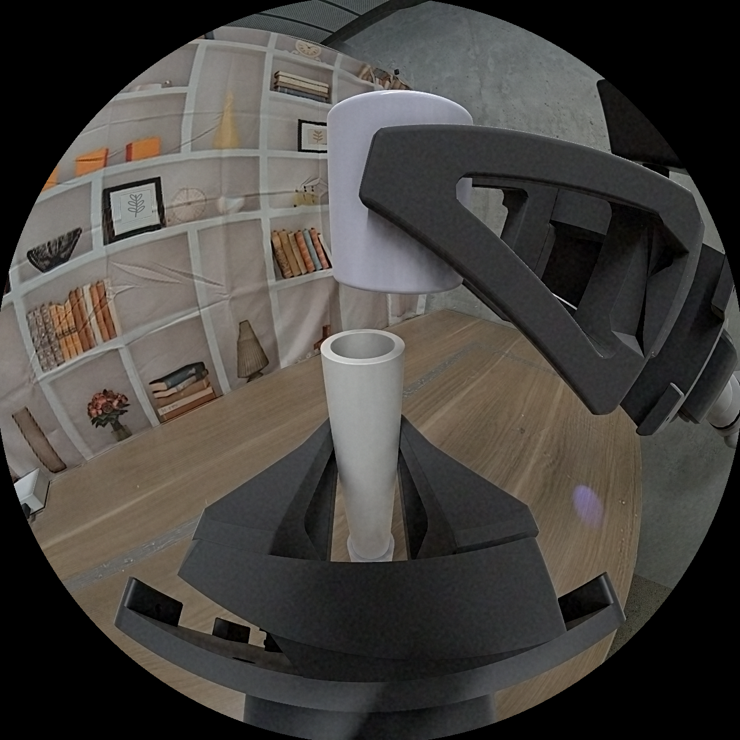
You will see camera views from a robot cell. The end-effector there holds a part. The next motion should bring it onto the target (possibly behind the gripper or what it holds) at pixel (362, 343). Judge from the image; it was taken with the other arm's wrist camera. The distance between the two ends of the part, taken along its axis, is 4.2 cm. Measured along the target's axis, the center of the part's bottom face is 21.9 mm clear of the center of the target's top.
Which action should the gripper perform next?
Tilt the part's rear end 6° to the far side, pivoting on its leading end. Move the part 1.01 cm left and 0.49 cm to the far side. Then push it straight on.
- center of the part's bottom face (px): [398, 274]
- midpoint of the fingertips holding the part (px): [358, 175]
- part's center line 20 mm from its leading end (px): [399, 197]
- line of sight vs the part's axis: 75°
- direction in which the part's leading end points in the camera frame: [0.01, 0.81, 0.59]
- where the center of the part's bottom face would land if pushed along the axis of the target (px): [396, 350]
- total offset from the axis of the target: 1.12 cm
